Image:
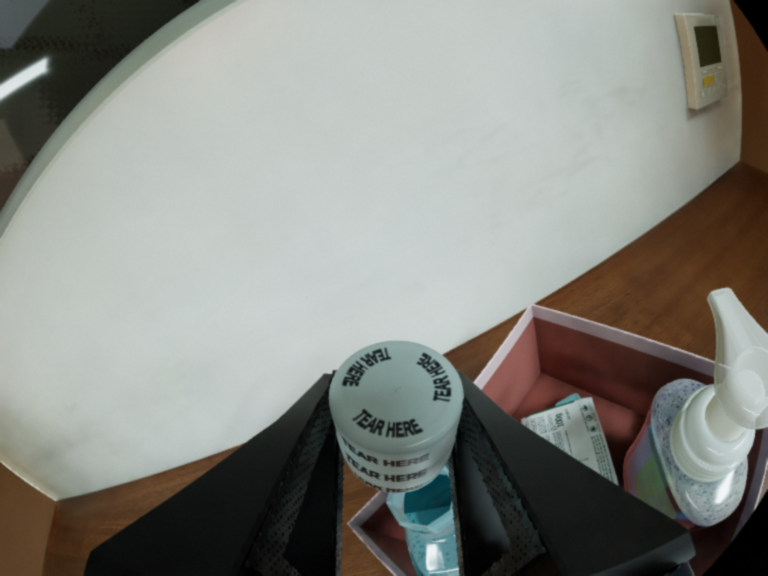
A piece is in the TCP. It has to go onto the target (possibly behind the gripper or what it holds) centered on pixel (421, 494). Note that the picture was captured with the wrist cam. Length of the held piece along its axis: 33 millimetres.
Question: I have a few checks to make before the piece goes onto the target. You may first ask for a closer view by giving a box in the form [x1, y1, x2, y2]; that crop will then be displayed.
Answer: [240, 336, 480, 576]
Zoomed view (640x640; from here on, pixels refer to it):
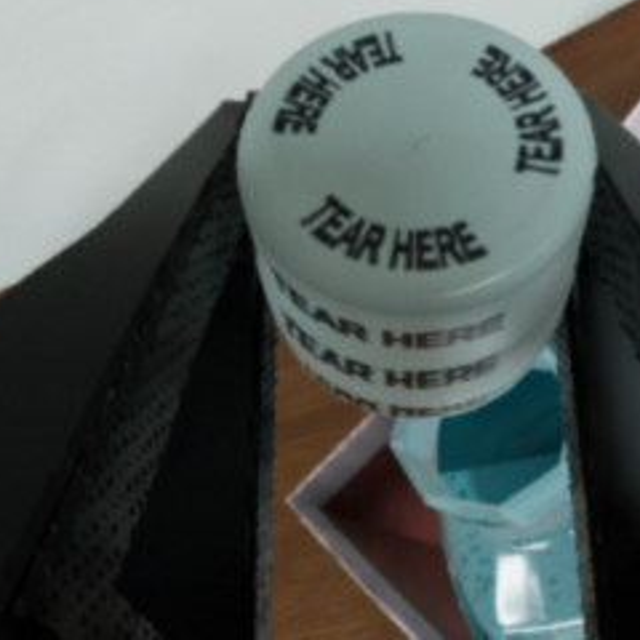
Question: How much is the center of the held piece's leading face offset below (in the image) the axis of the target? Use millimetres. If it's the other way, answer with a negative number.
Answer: -10.3
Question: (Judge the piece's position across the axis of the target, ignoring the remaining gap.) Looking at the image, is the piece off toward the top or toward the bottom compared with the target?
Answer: It's off toward the top of the image.
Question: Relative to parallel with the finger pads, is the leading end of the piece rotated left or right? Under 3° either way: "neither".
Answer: neither
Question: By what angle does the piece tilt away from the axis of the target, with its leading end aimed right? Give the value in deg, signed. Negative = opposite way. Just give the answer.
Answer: -22
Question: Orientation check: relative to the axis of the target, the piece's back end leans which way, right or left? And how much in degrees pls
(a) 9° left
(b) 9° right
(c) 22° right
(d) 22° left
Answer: c
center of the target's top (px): (484, 422)
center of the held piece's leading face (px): (418, 291)
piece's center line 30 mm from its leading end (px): (416, 155)
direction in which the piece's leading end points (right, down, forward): [0.04, 0.77, 0.63]
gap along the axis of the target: 22.7 mm
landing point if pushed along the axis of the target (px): (482, 351)
